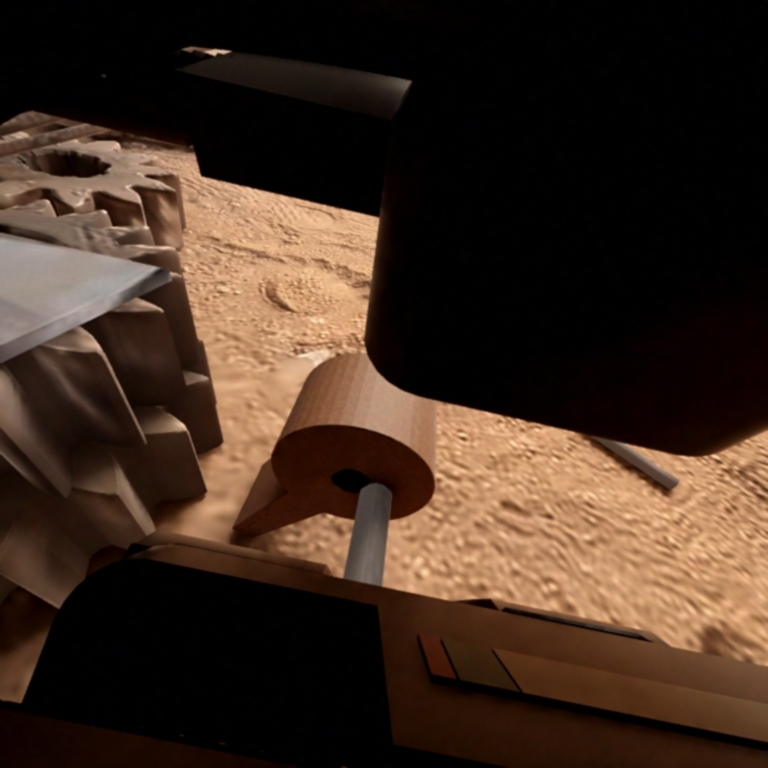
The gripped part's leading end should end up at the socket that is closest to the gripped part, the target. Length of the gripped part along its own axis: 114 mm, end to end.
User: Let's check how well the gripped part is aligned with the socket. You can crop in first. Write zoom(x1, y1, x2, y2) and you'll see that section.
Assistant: zoom(270, 430, 480, 640)
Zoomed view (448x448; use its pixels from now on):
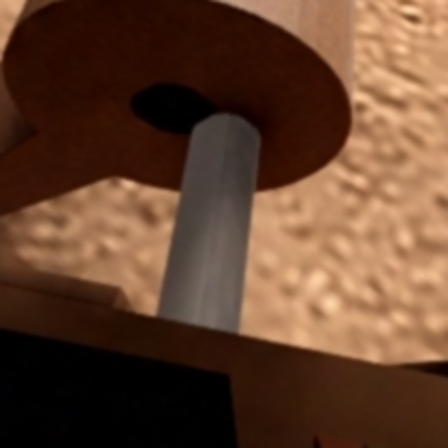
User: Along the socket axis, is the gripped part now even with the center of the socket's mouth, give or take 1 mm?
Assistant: Yes
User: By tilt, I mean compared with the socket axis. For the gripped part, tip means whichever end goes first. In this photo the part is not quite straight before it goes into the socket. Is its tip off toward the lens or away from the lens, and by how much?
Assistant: Away from the lens, 7.9°
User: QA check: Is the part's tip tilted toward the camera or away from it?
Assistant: The tip is tilted 7.9° away from the camera.
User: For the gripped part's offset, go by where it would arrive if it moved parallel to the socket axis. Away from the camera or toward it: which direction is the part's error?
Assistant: Away from the camera.
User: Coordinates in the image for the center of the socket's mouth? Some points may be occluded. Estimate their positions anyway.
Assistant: (174,109)
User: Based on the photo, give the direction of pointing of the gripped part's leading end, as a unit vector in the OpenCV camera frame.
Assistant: [0.11, -0.55, 0.83]
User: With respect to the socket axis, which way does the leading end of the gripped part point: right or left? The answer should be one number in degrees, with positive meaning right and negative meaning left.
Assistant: -0.2
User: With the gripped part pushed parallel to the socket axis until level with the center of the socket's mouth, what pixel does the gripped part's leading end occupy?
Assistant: (226,131)
